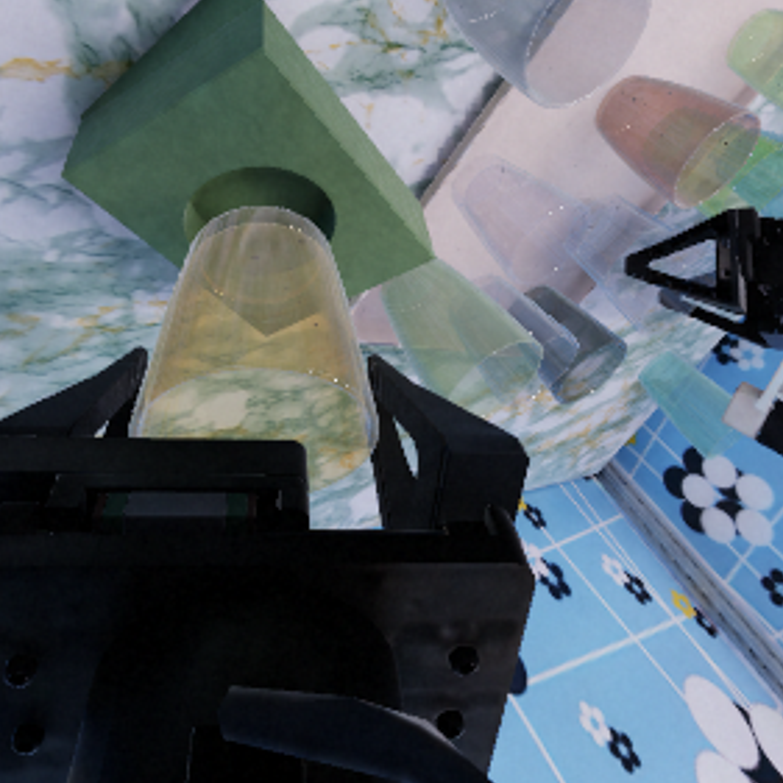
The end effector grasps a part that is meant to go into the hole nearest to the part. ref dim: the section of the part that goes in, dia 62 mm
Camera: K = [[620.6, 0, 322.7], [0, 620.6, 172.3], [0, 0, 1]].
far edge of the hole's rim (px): (260, 275)
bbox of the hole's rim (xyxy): [183, 166, 336, 274]
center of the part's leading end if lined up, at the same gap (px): (260, 267)
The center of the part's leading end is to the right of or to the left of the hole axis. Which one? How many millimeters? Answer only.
right, 0.2 mm
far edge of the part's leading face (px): (260, 302)
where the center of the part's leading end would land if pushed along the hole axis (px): (261, 214)
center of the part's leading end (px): (260, 256)
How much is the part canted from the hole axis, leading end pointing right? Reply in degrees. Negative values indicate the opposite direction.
1
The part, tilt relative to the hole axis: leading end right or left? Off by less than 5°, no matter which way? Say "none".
none
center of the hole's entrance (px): (260, 224)
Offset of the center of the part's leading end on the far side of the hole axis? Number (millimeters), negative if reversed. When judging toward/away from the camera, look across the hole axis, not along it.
-6.6
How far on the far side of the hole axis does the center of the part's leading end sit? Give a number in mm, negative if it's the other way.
-6.6
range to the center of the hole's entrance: 27.3 cm
